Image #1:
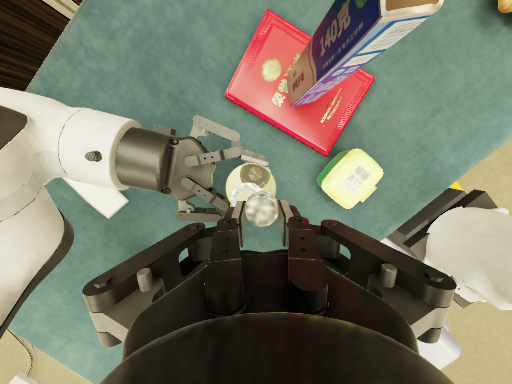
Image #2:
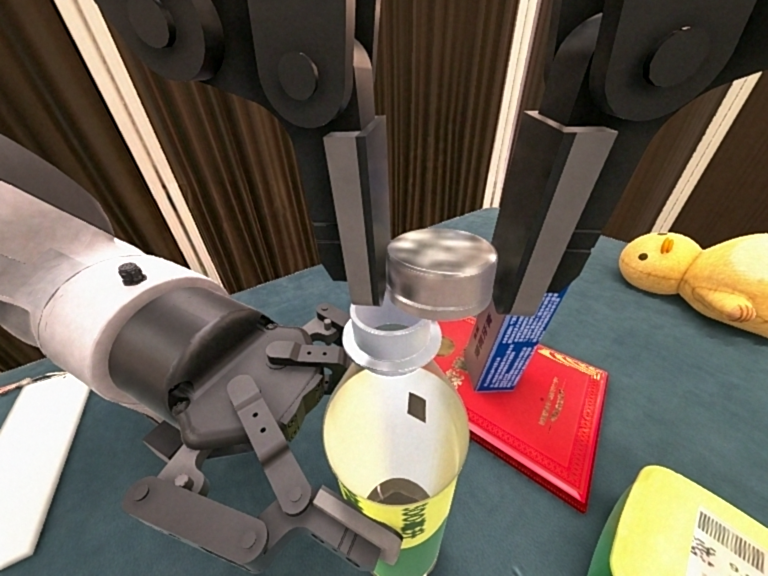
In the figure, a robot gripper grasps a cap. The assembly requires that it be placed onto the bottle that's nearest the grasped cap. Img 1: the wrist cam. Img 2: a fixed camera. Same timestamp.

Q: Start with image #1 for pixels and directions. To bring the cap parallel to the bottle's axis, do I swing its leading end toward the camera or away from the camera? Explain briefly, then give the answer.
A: If it were straight, the cap would be seen about 17° from end-on
It's seen about 15° from end-on
Its rear end leans 17 - 15 = 2° toward the camera, so its leading end points away from the camera
Answer: toward

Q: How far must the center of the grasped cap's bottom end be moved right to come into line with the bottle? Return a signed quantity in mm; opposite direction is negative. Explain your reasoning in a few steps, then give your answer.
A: Leading end at x=261, y=206, bottle at x=246, y=202
Gap along the axis ≈ 8.7 mm
Pushed straight on, it lands at x=261, y=204
Its miss has a component of 14.8 px right
Scale that way ≈ 1.11 px/mm
Offset = 14.8 / 1.11 = 13.3 mm
Answer: -13.3

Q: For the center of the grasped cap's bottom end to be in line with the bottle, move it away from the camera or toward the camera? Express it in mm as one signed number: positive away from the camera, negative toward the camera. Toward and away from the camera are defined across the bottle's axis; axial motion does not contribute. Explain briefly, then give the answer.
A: Image #1: leading end at x=261, y=206, bottle at x=246, y=202
Image #2: leading end at x=437, y=288, bottle at x=390, y=305
Let g be the gap along the axis, d the offset away from image #1's camera, and s the offset to the right in image #1
s ≈ 13.4 mm
In image #1 it looks 0.9 mm out along the axis: 0.28 g + 0.95 d - 0.13 s = 0.9
In image #2 it looks 4.3 mm out along the axis: 0.78 g - 0.6 d - 0.17 s = 4.3
Solving: g = 8.6 mm, d = 0.2 mm
Answer: -0.2

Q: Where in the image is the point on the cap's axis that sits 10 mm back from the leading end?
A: x=261, y=210

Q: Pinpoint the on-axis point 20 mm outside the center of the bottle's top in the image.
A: x=245, y=208

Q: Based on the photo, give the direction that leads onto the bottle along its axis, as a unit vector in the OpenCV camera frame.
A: [0.02, -0.22, 0.98]

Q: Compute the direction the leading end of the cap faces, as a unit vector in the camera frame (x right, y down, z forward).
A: [0.02, -0.19, 0.98]

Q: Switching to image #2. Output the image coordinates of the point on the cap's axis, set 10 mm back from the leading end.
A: x=439, y=255

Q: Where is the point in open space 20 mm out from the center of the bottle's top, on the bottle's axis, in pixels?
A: x=388, y=245

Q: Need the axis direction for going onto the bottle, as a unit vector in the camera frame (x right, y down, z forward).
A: [0.04, 0.82, 0.57]

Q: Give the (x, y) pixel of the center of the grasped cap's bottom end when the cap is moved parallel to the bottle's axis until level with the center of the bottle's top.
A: x=434, y=313
